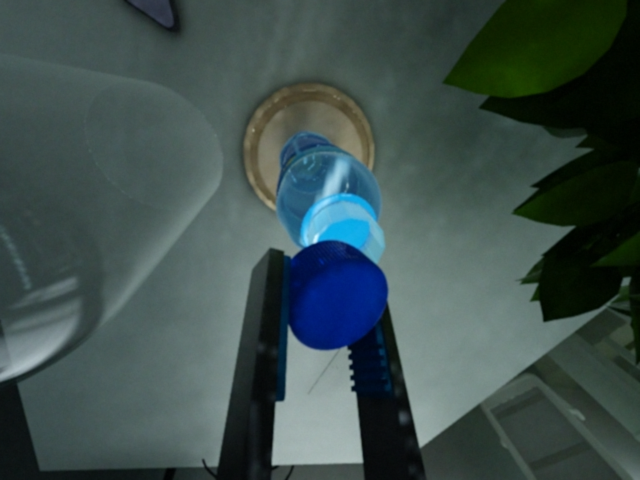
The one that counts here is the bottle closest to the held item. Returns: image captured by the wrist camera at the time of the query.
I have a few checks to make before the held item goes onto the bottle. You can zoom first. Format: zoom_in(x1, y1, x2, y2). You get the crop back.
zoom_in(190, 160, 420, 390)
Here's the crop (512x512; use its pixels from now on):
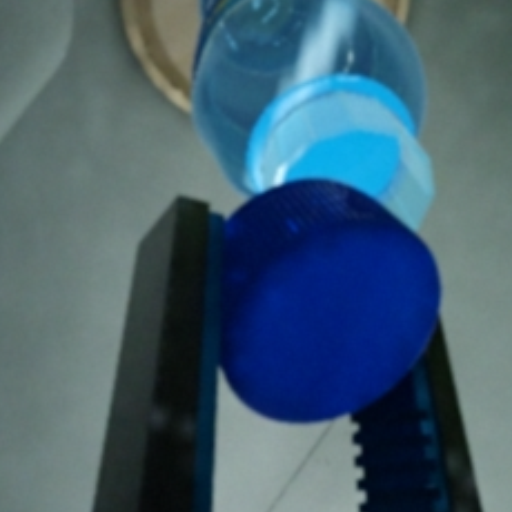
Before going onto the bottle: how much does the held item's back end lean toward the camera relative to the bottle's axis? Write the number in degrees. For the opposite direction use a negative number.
+2
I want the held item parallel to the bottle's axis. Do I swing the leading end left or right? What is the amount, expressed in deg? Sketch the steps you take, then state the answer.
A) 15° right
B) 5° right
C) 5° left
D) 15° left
Leading end at [297, 269]
20 mm back along its center line: [343, 332]
If it were straight, that would be at [315, 347]
The difference has a component of 30.8 px right
At about 5.99 px/mm, that's 30.8 / 5.99 = 5.1 mm
Its back end leans asin(5.1 / 20) = 15° that way, so its leading end points left
Answer: A
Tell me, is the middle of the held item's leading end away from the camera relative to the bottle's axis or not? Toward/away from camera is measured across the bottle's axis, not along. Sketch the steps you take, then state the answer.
Leading end at [297, 269], bottle at [352, 200]
Gap along the axis ≈ 9.8 mm
Pushed straight on, it lands at [290, 239]
Its miss has a component of 17.4 px away from the camera
Scale that way ≈ 3.76 px/mm
Offset = 17.4 / 3.76 = 4.6 mm
Answer: Yes
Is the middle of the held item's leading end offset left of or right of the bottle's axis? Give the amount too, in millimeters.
Left, 15.3 mm
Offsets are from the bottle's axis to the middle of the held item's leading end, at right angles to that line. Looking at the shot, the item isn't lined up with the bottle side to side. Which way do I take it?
Right
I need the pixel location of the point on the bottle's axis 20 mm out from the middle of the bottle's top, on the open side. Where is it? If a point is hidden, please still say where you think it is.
[380, 261]
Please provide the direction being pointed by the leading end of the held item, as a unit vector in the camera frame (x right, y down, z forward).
[-0.37, -0.37, 0.85]
